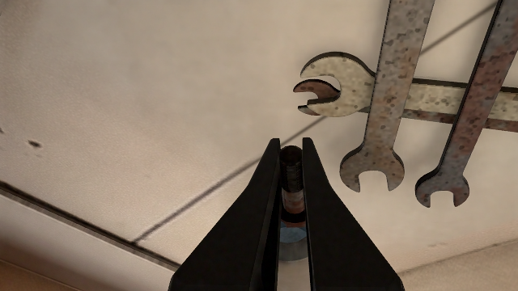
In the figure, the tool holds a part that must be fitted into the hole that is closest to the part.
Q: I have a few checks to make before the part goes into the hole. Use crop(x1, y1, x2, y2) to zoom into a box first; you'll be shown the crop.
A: crop(190, 80, 360, 250)
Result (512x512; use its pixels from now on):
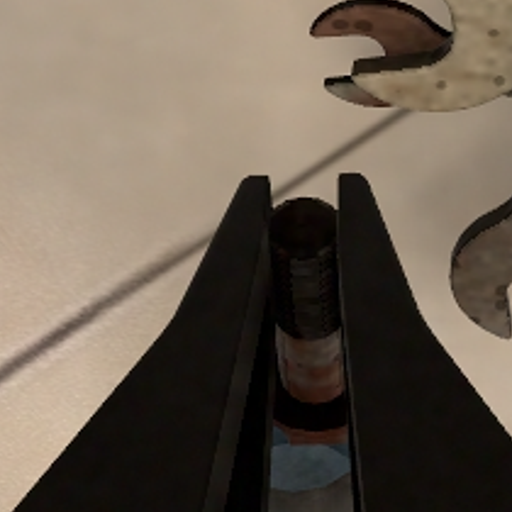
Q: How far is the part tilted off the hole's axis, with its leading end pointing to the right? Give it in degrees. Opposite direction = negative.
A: 1.0
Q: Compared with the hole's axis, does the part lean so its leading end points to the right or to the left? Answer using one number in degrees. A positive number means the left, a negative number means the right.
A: -1.0
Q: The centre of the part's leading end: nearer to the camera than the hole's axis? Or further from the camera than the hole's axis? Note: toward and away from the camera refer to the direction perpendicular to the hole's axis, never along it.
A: further
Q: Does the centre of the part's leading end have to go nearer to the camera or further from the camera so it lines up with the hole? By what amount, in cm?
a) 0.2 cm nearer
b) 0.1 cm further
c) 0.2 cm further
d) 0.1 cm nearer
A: a
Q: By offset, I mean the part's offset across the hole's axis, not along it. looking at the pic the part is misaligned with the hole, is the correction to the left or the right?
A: to the left
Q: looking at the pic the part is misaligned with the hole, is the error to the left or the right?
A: to the right
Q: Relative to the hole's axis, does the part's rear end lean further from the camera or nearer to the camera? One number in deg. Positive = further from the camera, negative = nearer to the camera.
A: -1.1
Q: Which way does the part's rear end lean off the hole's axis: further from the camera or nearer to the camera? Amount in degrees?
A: 1.1° nearer
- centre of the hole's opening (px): x=294, y=422
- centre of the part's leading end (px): x=317, y=405
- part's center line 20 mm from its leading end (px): x=311, y=330
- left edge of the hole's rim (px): x=217, y=425
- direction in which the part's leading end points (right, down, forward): [0.11, 0.64, 0.76]
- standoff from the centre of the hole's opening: 0.1 cm
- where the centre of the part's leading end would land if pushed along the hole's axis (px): x=317, y=410
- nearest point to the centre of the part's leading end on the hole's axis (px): x=294, y=417
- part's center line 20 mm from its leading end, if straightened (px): x=314, y=327
